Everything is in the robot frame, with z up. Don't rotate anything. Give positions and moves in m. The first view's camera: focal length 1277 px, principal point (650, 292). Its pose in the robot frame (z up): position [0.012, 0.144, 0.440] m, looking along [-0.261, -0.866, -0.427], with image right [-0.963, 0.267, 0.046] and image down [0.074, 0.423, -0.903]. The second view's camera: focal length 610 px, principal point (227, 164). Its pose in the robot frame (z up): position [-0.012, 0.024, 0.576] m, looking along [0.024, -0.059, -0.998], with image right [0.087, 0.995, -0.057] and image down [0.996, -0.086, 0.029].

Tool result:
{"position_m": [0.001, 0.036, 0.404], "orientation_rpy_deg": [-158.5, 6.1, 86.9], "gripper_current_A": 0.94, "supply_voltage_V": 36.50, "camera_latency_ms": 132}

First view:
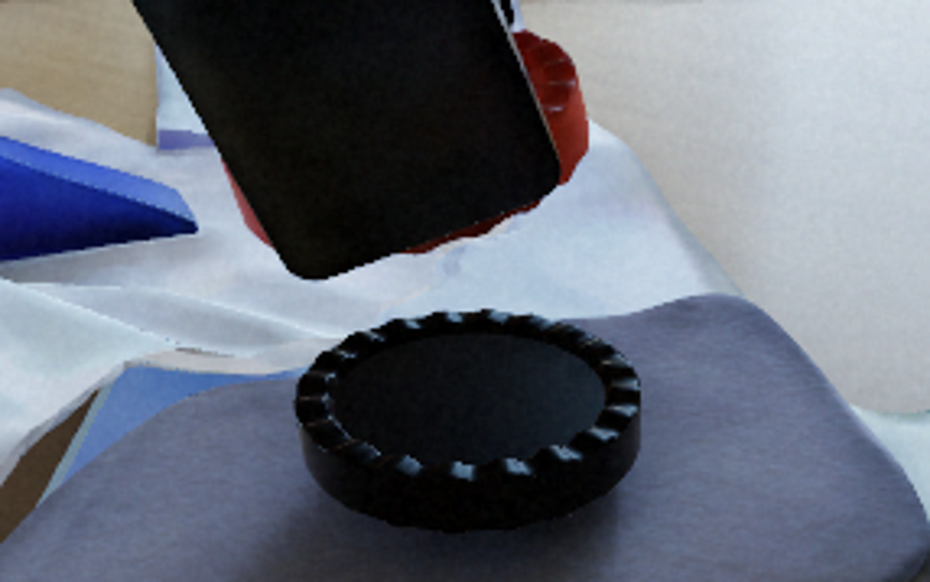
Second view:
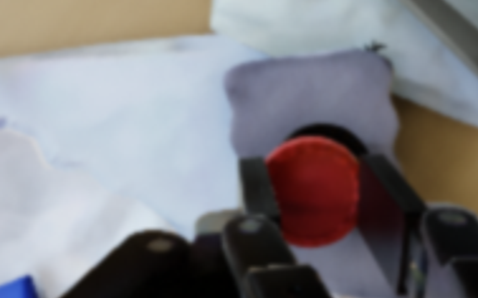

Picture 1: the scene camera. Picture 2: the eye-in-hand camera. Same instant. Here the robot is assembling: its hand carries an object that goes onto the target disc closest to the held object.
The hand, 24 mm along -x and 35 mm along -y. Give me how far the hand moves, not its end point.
[-0.024, -0.035, 0.000]

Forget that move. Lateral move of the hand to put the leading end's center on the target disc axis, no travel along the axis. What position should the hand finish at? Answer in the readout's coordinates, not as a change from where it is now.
[-0.002, 0.042, 0.404]
